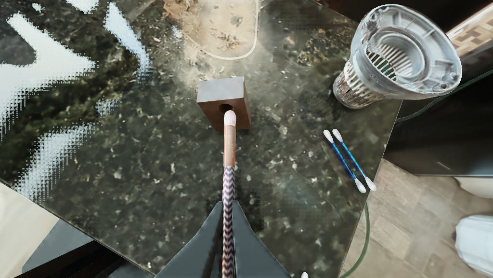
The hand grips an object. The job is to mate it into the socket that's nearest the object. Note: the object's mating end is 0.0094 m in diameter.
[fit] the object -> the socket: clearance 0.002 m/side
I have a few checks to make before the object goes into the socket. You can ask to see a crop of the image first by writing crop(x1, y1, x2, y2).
crop(180, 60, 280, 160)
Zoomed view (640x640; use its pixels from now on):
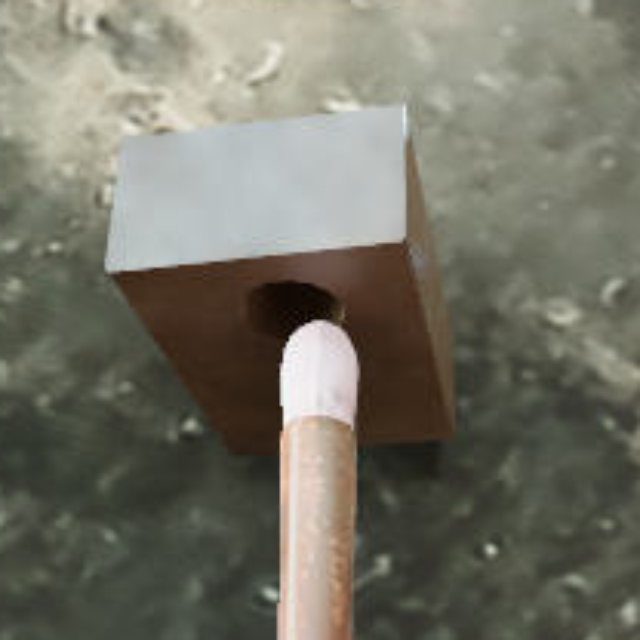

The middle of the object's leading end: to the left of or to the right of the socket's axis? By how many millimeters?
right, 4 mm

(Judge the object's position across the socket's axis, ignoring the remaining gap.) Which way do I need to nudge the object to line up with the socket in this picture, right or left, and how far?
Left, 4 mm

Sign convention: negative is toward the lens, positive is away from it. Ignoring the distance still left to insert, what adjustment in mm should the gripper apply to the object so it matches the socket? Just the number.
2
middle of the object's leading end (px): [320, 325]
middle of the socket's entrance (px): [292, 312]
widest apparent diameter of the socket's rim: 104 px
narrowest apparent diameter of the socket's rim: 59 px
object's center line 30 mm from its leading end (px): [317, 543]
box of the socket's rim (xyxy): [239, 281, 343, 340]
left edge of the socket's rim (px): [239, 309]
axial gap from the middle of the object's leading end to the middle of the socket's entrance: 3 mm
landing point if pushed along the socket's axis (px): [321, 305]
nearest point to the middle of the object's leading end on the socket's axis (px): [291, 333]
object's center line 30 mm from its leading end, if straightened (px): [314, 545]
